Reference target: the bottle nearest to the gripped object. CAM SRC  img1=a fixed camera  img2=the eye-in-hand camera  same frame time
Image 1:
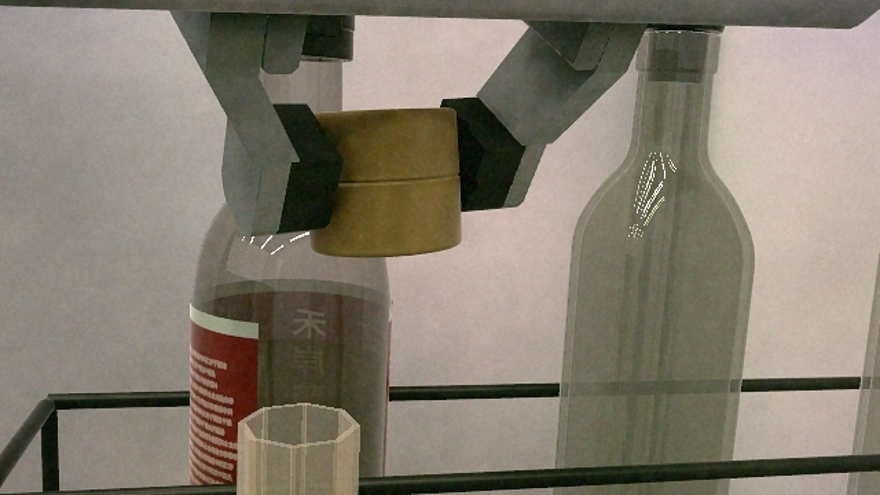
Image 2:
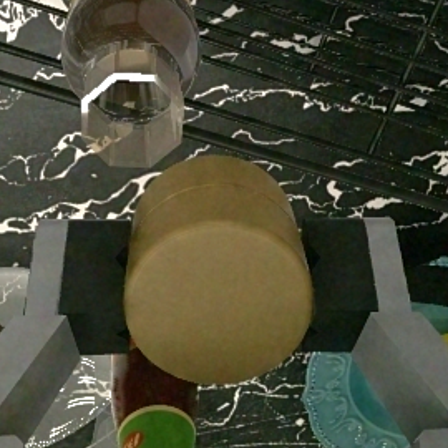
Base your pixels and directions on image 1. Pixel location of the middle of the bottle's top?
x=299, y=423
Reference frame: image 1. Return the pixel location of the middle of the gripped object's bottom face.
x=386, y=246
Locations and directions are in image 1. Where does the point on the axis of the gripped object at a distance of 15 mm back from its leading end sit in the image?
x=382, y=168
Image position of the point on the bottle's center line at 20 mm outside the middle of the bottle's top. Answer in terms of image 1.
x=301, y=326
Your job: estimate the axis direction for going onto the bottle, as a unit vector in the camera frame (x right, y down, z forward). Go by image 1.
[-0.05, 0.99, 0.16]
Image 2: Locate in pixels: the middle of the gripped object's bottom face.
x=213, y=228
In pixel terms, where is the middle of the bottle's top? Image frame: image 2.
x=132, y=121
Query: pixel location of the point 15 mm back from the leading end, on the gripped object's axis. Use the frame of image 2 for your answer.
x=216, y=270
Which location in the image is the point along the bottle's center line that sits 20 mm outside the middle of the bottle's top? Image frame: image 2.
x=133, y=159
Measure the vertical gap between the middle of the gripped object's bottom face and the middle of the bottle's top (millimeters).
36.5
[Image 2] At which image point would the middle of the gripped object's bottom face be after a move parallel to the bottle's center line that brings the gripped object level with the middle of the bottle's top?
x=196, y=147
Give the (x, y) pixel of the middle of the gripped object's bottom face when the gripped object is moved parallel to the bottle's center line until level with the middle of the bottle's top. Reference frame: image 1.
x=379, y=424
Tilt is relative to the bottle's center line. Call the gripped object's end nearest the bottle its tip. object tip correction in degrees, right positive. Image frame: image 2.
-4
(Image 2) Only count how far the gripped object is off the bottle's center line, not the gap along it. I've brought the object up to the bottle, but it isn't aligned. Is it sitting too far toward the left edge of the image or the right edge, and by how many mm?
The right edge, 13.7 mm
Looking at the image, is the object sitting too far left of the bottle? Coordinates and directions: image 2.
No
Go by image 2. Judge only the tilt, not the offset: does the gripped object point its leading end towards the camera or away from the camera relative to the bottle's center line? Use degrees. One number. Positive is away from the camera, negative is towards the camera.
4
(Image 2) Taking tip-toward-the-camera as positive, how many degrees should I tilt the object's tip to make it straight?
4 degrees
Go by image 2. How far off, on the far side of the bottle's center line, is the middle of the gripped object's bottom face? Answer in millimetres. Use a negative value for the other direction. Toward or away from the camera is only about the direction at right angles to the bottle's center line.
8.0
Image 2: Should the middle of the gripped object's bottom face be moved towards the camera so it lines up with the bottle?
Yes
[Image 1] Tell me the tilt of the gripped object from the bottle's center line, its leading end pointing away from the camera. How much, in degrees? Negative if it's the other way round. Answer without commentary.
-1
